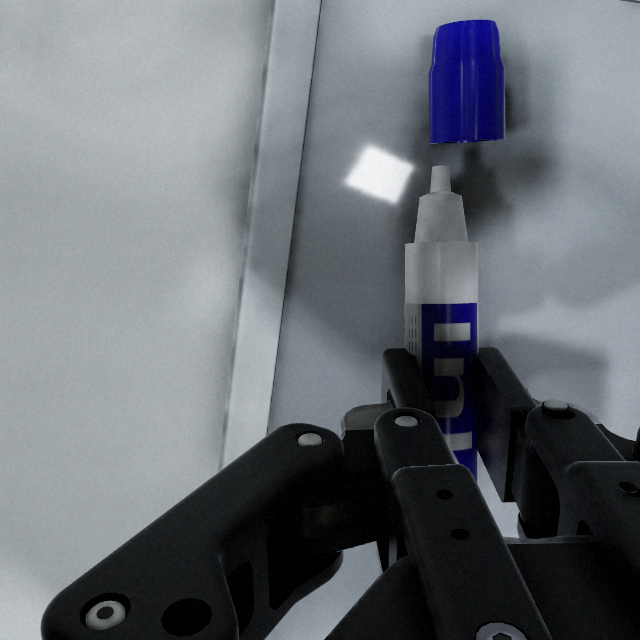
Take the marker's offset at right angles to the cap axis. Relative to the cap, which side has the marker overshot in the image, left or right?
Left

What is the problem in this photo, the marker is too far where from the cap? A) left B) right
A

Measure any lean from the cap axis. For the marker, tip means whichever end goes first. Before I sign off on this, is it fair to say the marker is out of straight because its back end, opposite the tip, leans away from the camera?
No

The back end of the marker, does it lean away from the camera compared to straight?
No

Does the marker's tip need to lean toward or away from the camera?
It needs to lean toward the camera.
